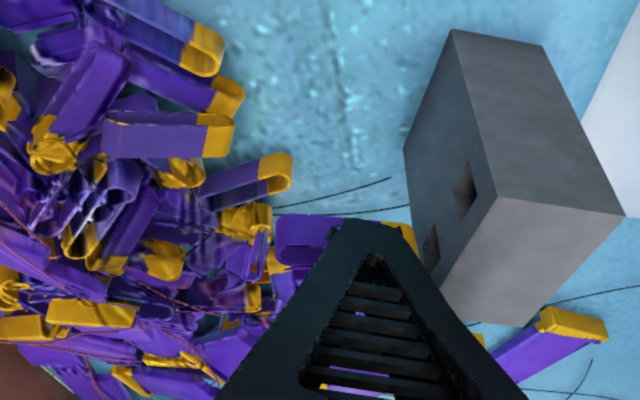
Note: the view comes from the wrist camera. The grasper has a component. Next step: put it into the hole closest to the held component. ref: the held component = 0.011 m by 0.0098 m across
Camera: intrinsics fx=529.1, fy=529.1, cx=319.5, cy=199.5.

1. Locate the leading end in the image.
[416, 249]

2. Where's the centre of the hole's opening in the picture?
[431, 251]

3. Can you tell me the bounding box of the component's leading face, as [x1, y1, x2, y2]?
[409, 227, 423, 272]

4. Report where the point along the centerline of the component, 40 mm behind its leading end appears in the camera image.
[275, 238]

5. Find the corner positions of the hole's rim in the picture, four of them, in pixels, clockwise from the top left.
[435, 222], [440, 257], [426, 281], [422, 246]

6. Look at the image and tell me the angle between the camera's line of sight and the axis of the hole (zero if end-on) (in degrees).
71°

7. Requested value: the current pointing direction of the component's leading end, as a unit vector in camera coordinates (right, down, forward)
[0.98, 0.09, 0.17]

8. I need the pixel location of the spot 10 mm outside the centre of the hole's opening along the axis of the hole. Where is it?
[396, 246]

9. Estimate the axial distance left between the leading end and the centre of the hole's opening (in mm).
3 mm

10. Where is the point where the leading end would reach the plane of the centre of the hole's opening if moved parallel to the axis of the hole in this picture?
[427, 251]

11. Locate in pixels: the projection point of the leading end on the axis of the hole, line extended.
[419, 250]

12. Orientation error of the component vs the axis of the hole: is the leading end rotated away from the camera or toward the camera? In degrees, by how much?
Away, 3°

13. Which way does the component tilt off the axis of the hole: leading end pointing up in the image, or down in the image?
Up

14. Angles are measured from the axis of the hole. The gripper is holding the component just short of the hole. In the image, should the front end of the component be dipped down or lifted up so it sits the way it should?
down

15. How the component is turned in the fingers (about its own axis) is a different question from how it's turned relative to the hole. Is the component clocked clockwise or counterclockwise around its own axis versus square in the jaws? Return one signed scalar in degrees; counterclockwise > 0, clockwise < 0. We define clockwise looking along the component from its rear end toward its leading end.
0

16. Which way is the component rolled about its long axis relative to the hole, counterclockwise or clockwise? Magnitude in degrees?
Counterclockwise, 1°

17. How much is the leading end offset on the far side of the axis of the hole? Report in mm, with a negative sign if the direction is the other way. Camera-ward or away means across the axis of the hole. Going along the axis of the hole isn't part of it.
3

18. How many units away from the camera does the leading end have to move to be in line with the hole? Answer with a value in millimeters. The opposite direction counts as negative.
-3

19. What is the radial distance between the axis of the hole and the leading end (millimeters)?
3 mm
